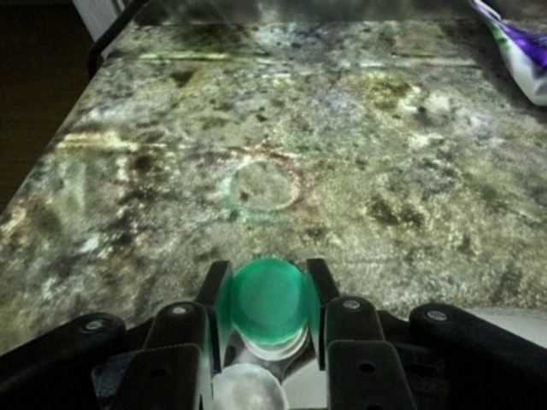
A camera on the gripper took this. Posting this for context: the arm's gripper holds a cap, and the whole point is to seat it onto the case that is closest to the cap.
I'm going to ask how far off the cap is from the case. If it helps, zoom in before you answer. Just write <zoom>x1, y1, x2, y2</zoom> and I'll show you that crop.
<zoom>200, 240, 360, 400</zoom>
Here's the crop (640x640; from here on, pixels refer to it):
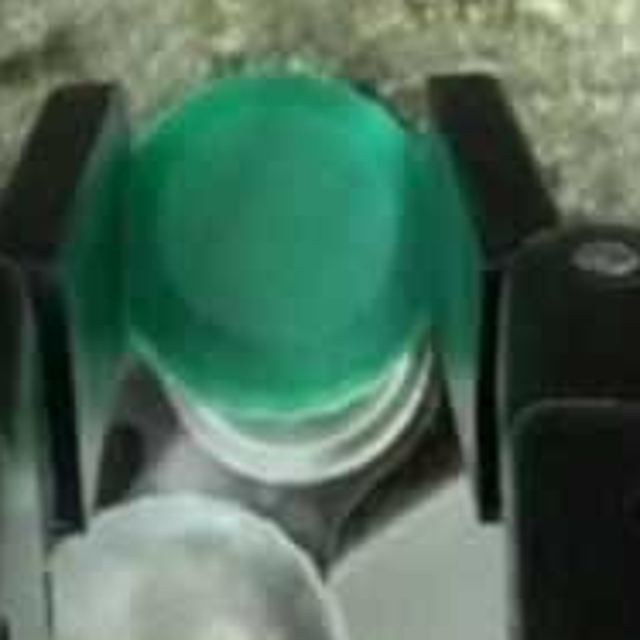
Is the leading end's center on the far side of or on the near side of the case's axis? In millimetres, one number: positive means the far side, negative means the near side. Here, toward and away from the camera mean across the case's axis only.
5.8
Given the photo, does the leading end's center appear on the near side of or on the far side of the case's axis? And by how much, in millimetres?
5.8 mm to the far side
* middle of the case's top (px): [290, 319]
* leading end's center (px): [275, 247]
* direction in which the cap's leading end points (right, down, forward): [-0.02, 0.51, 0.86]
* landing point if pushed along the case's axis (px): [279, 260]
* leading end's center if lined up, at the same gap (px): [287, 306]
